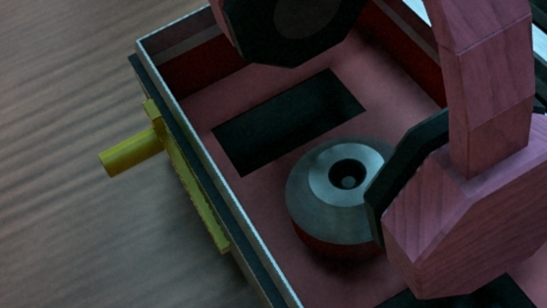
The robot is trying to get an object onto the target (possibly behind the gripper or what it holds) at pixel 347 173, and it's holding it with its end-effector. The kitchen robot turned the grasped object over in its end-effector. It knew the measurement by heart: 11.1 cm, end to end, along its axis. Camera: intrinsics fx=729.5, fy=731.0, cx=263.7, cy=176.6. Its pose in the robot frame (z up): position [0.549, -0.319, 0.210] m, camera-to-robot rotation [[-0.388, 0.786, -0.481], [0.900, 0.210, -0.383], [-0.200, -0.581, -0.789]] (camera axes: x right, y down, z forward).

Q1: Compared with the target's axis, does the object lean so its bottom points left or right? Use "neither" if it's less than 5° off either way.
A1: neither

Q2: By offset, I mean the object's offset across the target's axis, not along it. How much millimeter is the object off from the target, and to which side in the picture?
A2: 10.4 mm to the right

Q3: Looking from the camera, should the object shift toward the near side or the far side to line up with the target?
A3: Near side

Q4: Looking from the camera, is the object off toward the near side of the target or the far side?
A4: Far side

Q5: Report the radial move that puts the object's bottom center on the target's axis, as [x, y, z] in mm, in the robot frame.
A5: [12.2, -5.6, 0.0]

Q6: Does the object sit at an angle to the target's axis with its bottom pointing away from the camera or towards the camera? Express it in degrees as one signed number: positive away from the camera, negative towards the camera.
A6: +3

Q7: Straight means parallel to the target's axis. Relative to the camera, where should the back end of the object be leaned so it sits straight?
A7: Away from the camera

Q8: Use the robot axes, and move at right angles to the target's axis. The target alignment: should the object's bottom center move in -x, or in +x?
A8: +x

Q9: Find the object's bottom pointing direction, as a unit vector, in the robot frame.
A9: [-0.06, 0.00, -1.00]

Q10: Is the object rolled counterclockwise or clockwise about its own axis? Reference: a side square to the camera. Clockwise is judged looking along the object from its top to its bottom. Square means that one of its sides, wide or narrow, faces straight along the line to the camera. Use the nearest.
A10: counterclockwise

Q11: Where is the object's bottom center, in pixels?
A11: (377, 127)

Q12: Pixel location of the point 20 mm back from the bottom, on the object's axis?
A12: (370, 81)

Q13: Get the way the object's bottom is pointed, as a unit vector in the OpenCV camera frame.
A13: [0.22, 0.53, 0.82]

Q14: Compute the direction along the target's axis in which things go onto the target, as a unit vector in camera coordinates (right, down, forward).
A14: [0.20, 0.58, 0.79]

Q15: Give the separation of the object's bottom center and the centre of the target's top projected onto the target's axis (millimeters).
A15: 7.7

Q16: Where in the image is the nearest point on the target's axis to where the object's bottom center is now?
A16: (344, 157)
